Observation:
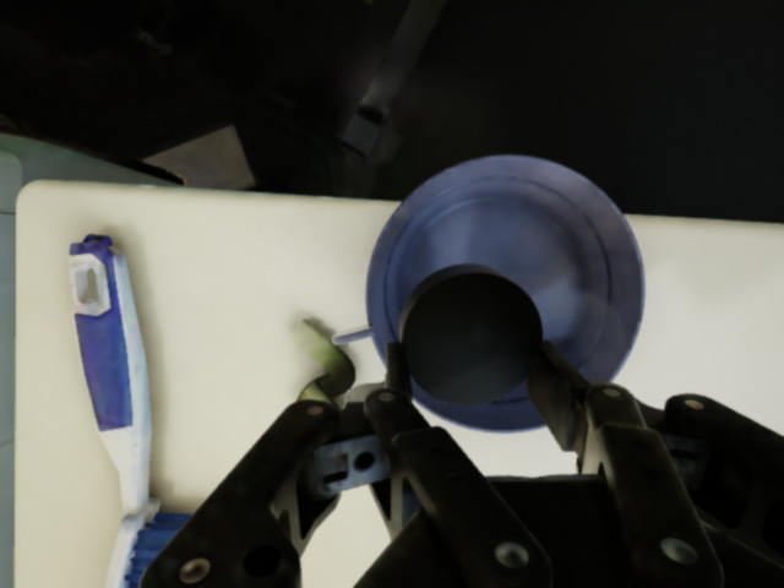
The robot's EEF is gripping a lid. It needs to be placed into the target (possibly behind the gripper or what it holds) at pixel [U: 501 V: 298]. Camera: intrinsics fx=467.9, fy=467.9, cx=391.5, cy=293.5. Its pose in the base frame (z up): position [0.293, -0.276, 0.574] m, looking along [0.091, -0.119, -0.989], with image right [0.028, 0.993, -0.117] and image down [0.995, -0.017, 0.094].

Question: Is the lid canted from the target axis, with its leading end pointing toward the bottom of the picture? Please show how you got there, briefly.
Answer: Leading end at [464, 327]
10 mm back along its center line: [470, 337]
If it were straight, that would be at [465, 332]
The difference has a component of 5.2 px toward the bottom of the picture
At about 2.8 px/mm, that's 5.2 / 2.8 = 1.9 mm
Its tail end leans asin(1.9 / 10) = 11° that way, so its leading end points toward the top of the picture
Final answer: no

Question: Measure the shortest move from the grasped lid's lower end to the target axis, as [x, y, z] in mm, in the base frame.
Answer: [-10.0, 14.4, 0.0]

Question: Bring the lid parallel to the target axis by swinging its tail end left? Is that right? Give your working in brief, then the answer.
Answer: Leading end at [464, 327]
10 mm back along its center line: [470, 337]
If it were straight, that would be at [465, 332]
The difference has a component of 4.8 px right
At about 2.87 px/mm, that's 4.8 / 2.87 = 1.7 mm
Its tail end leans asin(1.7 / 10) = 10° that way, so its leading end points left
Final answer: yes

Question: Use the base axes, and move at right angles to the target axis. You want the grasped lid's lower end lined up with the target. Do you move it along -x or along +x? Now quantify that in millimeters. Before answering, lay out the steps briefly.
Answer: Move right ≈ 14.1 mm, along [0.03, 1.00, 0.00]
Move toward the bottom of the picture ≈ -10.4 mm, along [1.00, -0.03, 0.00]
x: 14.1 × 0.03 + -10.4 × 1.0 = -10.0 mm
Final answer: -x, 10.0 mm

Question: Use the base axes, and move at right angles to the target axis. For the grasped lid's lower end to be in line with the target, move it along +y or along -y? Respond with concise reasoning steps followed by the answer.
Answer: Move right ≈ 14.1 mm, along [0.03, 1.00, 0.00]
Move toward the bottom of the picture ≈ -10.4 mm, along [1.00, -0.03, 0.00]
y: 14.1 × 1.0 + -10.4 × -0.03 = 14.4 mm
Final answer: +y

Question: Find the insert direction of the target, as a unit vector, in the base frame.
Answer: [0.00, 0.00, -1.00]

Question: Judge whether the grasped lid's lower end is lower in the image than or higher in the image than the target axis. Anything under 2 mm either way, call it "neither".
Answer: lower

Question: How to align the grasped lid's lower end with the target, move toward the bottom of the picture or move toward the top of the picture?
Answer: up

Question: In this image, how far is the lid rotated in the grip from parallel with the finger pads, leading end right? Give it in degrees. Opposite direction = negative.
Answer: -1

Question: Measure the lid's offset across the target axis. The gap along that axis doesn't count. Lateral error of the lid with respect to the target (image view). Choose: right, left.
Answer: Left
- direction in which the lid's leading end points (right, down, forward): [-0.05, -0.28, 0.96]

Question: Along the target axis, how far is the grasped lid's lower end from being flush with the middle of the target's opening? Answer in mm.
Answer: Can't tell exactly when looking along the axis: about 0 to 11 mm. A side view would settle it.
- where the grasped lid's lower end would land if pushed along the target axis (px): [463, 324]
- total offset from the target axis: 17.5 mm
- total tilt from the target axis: 14 deg
